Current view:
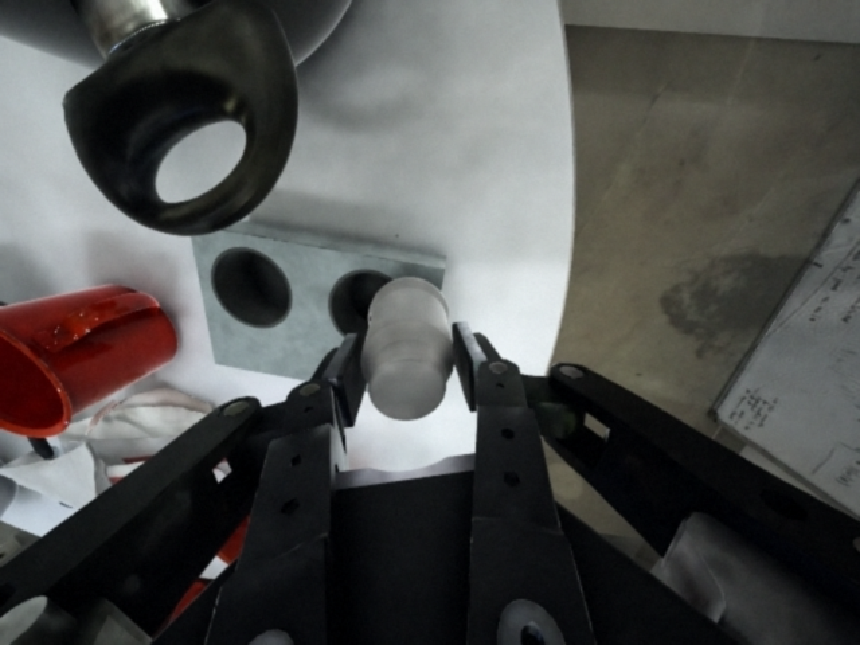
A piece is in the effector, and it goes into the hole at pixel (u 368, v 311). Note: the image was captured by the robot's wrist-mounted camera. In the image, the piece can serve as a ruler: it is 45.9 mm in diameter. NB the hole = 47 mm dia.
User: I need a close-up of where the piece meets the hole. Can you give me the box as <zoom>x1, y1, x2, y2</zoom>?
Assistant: <zoom>310, 180, 590, 460</zoom>
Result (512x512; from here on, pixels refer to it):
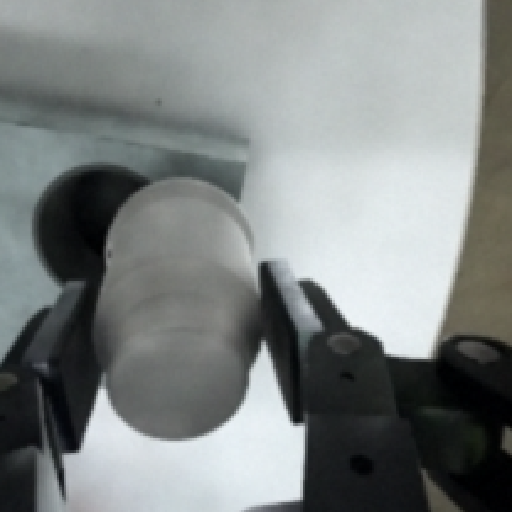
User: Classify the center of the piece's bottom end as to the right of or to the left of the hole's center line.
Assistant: right
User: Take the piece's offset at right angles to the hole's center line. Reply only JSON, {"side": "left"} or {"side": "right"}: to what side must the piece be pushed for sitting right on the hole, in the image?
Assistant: {"side": "left"}
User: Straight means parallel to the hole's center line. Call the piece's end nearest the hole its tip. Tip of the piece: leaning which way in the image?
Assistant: Left
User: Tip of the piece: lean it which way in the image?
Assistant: Right
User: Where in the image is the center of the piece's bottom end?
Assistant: (181, 248)
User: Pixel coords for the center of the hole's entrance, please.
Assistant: (107, 240)
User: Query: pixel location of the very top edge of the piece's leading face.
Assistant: (178, 176)
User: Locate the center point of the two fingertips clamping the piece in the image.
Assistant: (180, 298)
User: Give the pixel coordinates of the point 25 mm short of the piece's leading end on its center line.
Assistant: (181, 282)
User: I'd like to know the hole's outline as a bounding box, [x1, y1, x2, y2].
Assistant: [38, 170, 176, 303]
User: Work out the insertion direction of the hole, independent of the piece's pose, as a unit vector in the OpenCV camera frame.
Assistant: [0.08, -0.38, 0.92]
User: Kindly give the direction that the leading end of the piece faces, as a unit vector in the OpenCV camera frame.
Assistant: [-0.08, -0.39, 0.92]
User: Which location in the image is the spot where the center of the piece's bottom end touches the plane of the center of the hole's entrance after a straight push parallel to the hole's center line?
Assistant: (183, 242)
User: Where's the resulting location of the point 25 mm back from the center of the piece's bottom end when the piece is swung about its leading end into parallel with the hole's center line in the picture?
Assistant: (167, 281)
